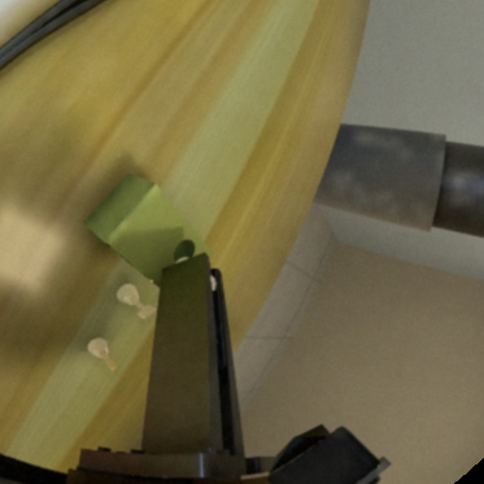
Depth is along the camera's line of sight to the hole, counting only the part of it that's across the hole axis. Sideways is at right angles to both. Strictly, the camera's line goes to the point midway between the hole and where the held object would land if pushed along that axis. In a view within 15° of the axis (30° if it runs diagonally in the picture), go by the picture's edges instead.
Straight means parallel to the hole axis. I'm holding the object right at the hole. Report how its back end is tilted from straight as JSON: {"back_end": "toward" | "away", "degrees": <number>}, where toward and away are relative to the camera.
{"back_end": "toward", "degrees": 8}
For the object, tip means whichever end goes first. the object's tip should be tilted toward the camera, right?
yes
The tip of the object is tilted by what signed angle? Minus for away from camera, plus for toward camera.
-8°
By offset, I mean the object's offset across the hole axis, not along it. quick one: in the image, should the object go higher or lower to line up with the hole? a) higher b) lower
a
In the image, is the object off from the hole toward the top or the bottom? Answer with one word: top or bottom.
bottom
